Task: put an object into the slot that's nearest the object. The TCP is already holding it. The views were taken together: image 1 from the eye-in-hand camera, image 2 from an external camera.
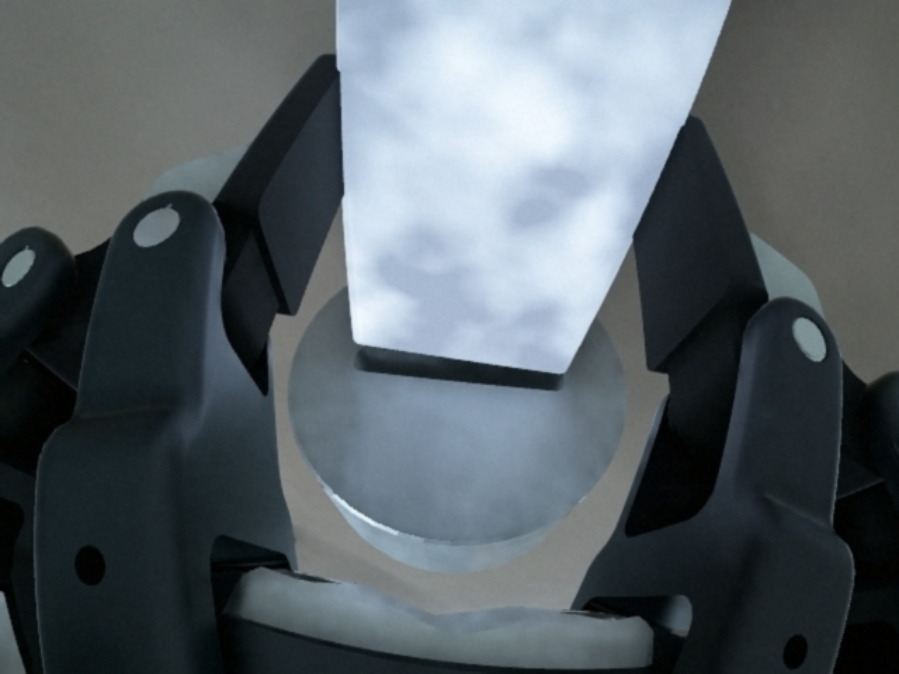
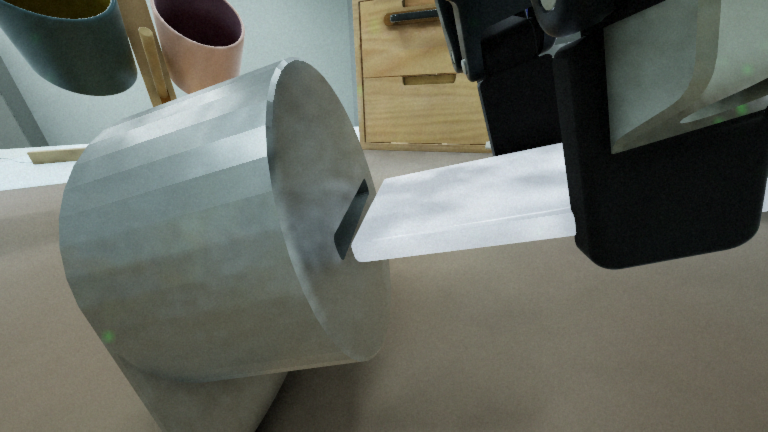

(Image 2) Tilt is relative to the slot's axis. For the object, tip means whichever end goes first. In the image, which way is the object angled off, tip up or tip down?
Tip up
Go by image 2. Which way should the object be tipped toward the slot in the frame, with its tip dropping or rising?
dropping
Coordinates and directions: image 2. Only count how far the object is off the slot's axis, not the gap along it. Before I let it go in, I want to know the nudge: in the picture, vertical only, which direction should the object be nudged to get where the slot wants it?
Up
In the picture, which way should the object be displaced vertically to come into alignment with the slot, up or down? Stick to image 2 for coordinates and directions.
Up
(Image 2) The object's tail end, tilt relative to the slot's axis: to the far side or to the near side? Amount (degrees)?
near side, 4 degrees
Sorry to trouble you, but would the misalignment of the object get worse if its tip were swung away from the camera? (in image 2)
Yes
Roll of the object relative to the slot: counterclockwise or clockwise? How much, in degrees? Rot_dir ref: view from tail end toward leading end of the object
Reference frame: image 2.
0 degrees
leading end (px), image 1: (460, 352)
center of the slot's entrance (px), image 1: (458, 369)
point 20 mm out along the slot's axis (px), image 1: (461, 318)
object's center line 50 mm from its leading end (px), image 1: (497, 172)
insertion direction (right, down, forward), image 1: [-0.01, 0.60, 0.80]
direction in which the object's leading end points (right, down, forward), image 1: [-0.10, 0.61, 0.79]
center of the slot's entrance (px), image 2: (356, 208)
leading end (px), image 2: (372, 210)
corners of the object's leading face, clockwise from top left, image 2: (382, 178), (385, 192), (354, 266), (347, 244)
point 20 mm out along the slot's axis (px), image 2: (417, 193)
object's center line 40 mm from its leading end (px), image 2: (505, 186)
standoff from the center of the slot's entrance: 4.8 mm
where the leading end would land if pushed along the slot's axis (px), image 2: (358, 213)
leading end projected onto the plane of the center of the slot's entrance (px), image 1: (460, 363)
